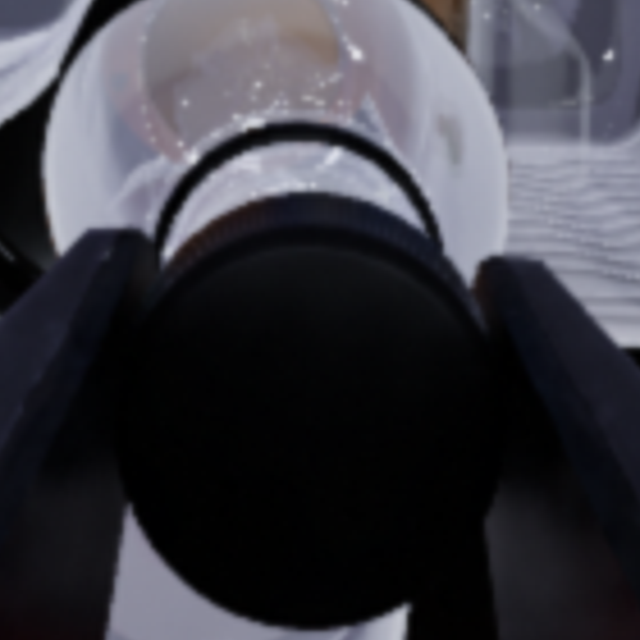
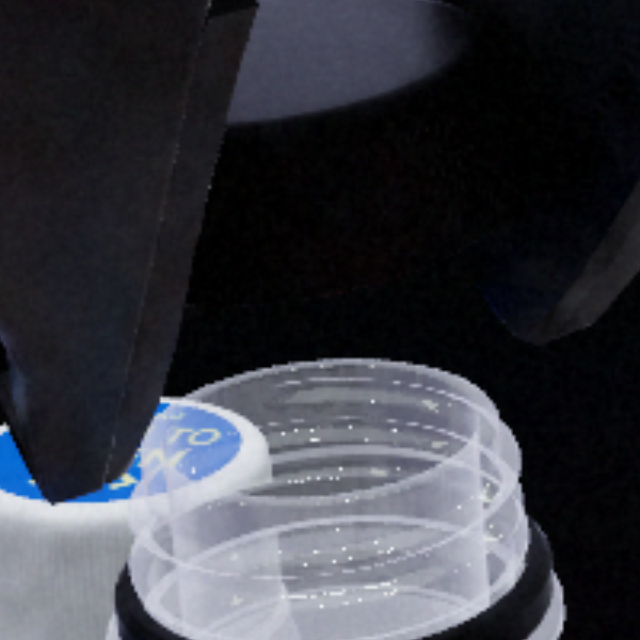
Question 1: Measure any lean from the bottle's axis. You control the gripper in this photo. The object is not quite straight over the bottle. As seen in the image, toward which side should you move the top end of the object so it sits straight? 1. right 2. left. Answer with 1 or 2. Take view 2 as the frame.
1
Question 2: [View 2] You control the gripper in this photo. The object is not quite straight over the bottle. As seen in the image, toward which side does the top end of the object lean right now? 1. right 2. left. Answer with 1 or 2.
2
